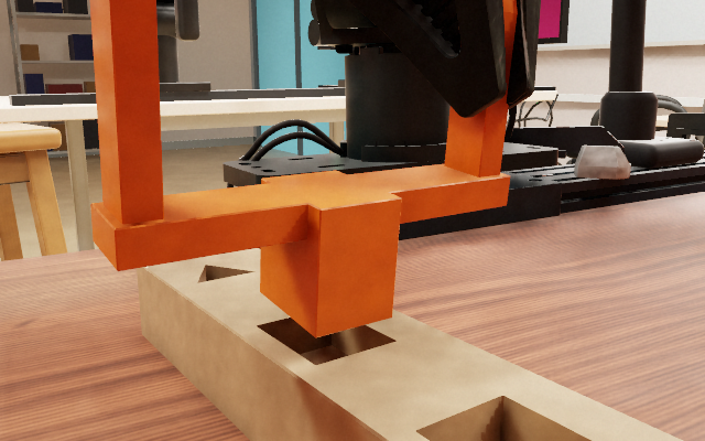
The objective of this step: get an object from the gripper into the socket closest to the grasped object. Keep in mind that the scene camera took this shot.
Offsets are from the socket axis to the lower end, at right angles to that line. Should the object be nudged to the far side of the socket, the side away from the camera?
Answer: No
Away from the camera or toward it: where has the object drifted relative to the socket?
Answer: Away from it
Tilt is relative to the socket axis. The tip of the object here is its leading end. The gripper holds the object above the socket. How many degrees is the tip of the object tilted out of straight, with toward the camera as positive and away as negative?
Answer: -6°
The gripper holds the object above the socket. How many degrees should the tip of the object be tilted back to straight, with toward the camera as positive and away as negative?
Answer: +6°
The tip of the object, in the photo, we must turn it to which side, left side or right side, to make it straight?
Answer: right
